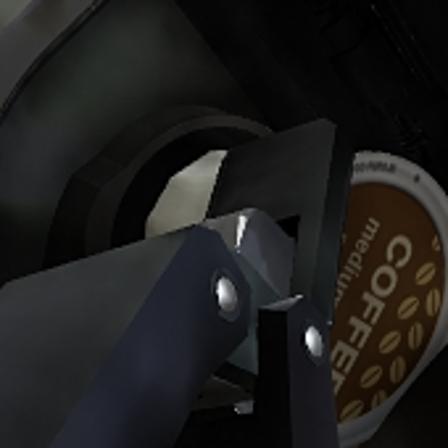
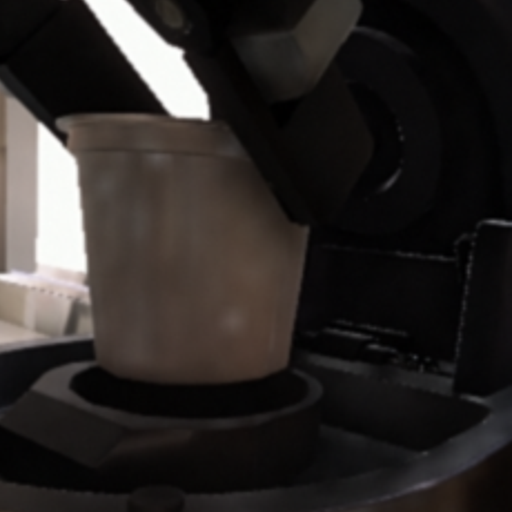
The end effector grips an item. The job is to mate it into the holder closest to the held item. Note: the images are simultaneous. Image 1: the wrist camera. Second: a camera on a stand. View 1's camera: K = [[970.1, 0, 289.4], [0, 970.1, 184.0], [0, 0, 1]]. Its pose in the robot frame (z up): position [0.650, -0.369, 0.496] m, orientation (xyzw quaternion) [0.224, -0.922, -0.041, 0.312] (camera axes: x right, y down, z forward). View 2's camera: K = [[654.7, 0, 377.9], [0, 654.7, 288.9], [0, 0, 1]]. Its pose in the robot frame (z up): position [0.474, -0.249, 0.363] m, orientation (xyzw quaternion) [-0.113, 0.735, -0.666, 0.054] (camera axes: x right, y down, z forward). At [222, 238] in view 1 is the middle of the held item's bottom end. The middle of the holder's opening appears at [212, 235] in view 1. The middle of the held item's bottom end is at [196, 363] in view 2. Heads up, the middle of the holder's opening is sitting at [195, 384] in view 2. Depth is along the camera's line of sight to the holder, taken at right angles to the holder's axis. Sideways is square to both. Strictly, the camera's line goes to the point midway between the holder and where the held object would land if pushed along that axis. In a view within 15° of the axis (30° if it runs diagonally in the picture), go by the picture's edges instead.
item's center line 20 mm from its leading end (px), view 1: [274, 265]
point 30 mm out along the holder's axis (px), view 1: [293, 278]
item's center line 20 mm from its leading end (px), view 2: [199, 263]
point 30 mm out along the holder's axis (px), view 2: [201, 233]
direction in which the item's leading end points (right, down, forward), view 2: [-0.06, 0.99, 0.10]
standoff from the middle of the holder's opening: 4 mm
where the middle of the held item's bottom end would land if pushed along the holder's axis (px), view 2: [195, 383]
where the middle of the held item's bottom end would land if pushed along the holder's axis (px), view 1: [212, 233]
